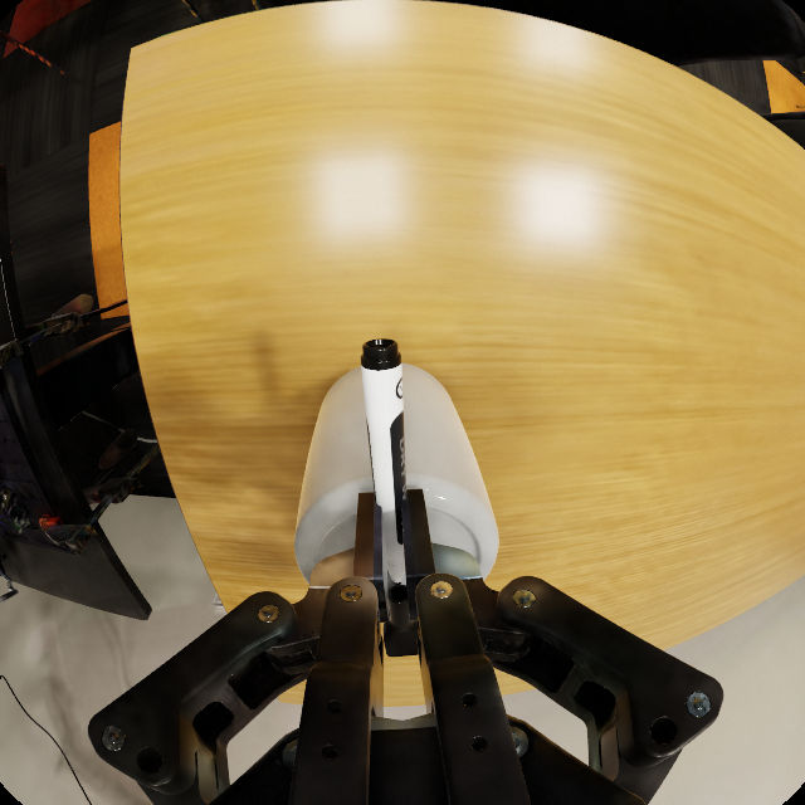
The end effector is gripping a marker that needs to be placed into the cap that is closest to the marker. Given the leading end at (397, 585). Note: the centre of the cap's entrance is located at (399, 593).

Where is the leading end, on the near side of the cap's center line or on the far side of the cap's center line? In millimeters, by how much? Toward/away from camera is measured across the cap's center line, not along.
far side, 1.9 mm

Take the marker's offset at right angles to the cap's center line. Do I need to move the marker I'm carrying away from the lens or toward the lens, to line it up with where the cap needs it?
I need to move it toward the lens.

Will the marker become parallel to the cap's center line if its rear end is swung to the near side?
no

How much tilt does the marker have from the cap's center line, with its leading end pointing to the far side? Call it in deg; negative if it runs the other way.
2
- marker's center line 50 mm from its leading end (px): (389, 487)
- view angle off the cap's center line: 38 deg
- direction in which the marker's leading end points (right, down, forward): [0.04, 0.90, 0.44]
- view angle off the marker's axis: 37 deg
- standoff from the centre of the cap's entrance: 2.8 mm
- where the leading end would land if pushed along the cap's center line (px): (398, 589)
